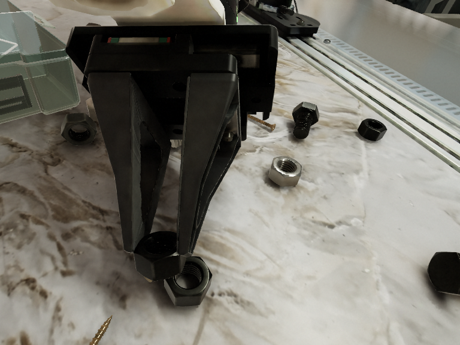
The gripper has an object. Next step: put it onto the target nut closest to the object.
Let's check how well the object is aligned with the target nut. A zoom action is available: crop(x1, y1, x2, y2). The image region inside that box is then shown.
crop(40, 155, 230, 345)
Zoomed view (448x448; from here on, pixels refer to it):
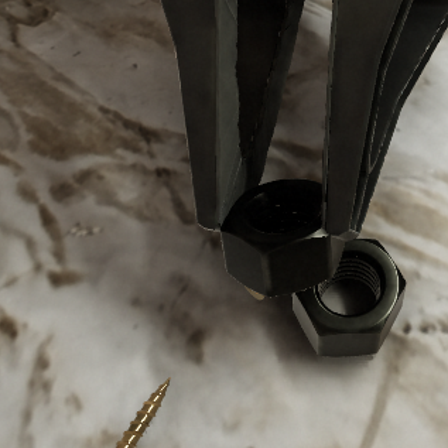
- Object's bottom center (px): [288, 257]
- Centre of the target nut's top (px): [350, 282]
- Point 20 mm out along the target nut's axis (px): [354, 230]
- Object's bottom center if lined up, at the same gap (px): [351, 266]
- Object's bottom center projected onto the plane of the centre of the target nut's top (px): [289, 274]
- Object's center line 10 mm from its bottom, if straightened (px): [287, 231]
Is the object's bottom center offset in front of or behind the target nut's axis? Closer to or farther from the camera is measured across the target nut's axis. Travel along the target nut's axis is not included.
Behind
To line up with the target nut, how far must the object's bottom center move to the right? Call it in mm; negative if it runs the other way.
+12
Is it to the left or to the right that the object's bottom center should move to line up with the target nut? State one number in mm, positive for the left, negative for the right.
-12
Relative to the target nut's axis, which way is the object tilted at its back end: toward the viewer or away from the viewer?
Away
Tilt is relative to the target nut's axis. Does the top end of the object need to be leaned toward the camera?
Yes
